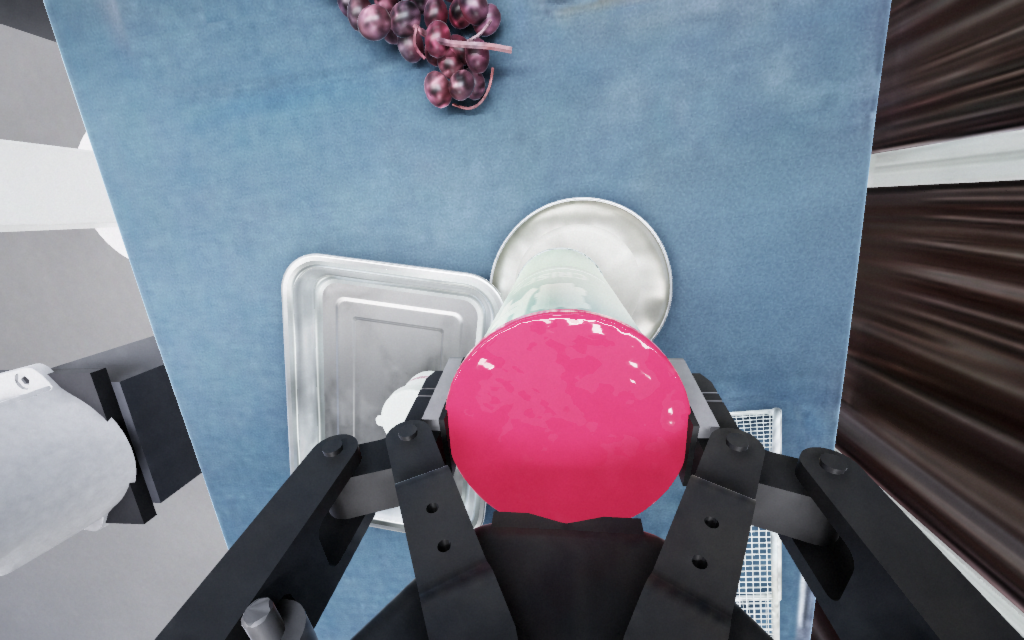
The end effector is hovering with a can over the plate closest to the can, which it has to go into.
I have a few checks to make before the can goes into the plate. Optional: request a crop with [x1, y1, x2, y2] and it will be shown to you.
[460, 160, 800, 500]
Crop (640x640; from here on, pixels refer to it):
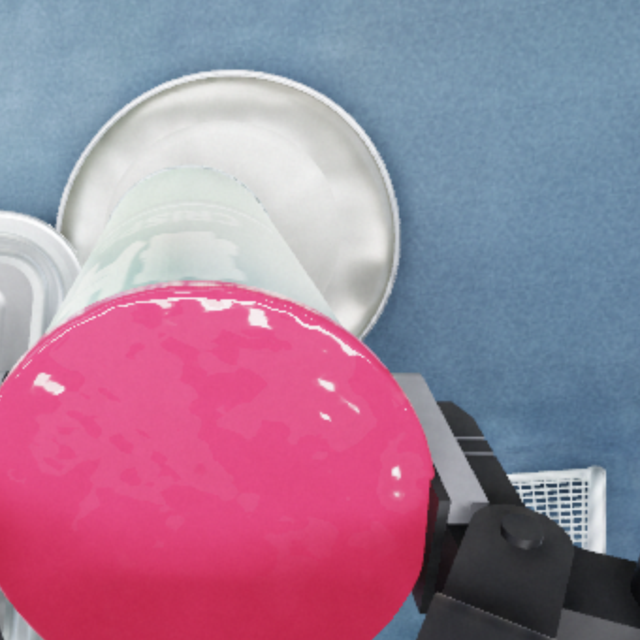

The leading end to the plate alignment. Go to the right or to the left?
right

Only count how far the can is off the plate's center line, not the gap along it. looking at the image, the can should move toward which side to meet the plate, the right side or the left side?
the right side

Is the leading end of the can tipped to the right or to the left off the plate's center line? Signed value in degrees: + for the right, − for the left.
0

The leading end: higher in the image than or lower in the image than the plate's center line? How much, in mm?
1 mm lower
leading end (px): (187, 250)
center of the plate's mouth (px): (224, 248)
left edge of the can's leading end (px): (102, 248)
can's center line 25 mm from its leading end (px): (188, 264)
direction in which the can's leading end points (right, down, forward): [0.11, -0.26, 0.96]
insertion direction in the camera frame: [0.11, -0.26, 0.96]

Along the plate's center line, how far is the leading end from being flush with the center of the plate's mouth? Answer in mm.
Hard to tell from nearly end-on: roughly 0 to 8 mm. A look from the side would help.
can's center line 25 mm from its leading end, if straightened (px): (188, 264)
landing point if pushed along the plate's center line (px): (187, 249)
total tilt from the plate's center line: 0°
